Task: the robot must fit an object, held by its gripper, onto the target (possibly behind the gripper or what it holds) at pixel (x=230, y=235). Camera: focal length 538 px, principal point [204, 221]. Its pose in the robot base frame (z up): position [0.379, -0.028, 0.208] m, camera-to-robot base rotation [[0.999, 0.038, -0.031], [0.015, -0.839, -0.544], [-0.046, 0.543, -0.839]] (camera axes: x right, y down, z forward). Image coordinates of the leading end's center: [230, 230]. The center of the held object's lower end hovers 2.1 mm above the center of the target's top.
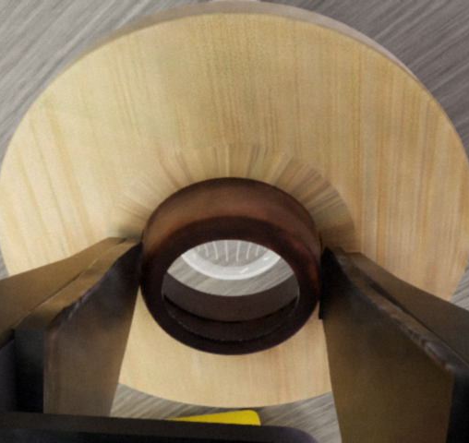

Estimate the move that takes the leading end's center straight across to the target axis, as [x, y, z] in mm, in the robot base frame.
[0.2, -3.0, 0.0]

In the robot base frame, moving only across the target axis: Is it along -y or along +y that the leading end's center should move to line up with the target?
-y

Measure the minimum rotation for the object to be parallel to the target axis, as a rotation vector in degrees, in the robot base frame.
[0, 0, 0]

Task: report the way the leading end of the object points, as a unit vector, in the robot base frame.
[0.00, 0.00, -1.00]

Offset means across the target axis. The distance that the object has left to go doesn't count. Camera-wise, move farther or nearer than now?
Farther

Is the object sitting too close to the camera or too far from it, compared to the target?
Too close

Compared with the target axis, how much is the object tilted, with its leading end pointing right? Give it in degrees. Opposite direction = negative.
0

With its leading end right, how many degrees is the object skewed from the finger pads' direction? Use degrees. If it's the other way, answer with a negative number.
0

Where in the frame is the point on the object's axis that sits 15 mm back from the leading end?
[230, 263]

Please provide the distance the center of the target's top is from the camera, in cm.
15.3 cm

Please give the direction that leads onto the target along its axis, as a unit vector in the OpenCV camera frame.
[0.05, -0.54, 0.84]

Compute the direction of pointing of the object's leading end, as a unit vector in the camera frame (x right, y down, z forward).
[0.04, -0.55, 0.84]

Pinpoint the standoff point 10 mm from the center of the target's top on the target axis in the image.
[230, 256]

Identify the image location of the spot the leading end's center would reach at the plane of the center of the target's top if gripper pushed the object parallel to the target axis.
[230, 226]

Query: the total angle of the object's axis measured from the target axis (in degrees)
0
